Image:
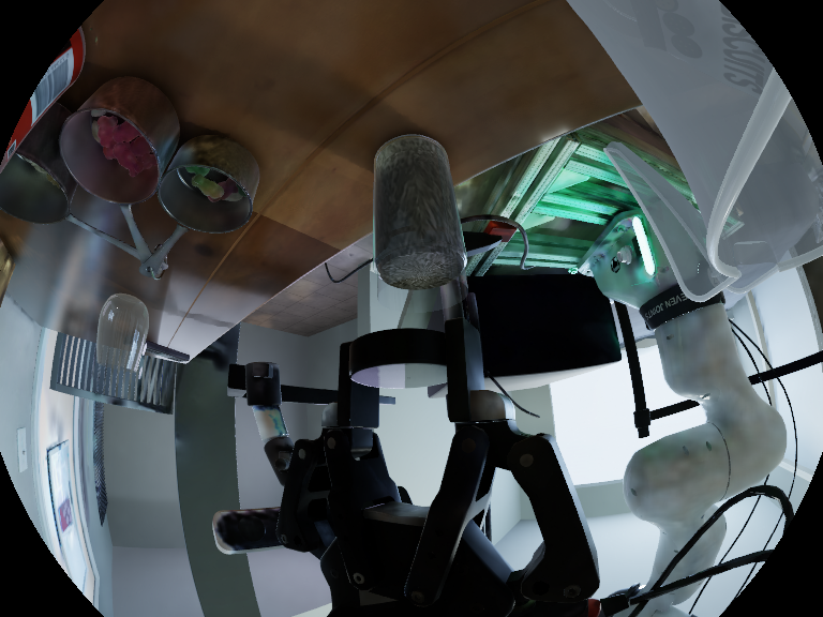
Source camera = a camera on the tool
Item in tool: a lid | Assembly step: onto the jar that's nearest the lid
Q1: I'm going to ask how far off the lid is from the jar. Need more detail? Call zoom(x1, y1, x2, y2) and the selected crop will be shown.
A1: zoom(270, 210, 490, 430)
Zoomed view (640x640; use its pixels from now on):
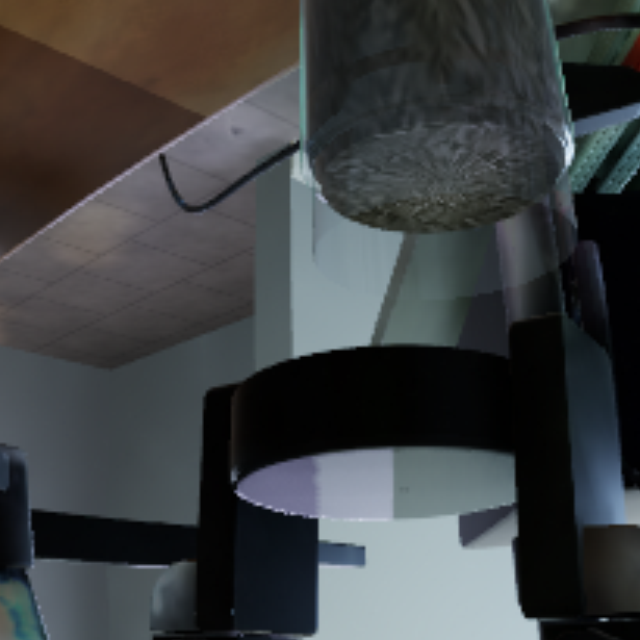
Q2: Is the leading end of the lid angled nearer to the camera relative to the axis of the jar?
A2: no
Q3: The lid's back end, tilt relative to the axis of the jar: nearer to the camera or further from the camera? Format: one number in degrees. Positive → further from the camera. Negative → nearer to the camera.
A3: -6
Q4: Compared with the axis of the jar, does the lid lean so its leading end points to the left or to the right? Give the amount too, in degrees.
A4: right, 1 deg
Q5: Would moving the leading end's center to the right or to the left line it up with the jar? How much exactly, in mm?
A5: right, 9.5 mm
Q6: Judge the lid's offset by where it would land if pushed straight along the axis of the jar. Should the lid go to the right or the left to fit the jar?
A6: It should go to the right.
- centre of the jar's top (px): [440, 183]
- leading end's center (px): [391, 404]
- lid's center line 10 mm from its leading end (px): [393, 473]
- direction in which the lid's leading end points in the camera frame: [-0.04, -0.89, 0.45]
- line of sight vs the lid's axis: 71 deg
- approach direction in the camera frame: [-0.06, -0.93, 0.35]
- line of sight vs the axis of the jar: 63 deg
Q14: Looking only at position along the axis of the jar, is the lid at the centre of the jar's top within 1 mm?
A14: no
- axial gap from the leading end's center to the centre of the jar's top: 34.9 mm
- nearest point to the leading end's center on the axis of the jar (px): [458, 401]
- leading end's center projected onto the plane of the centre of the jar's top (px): [379, 185]
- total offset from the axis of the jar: 9.6 mm
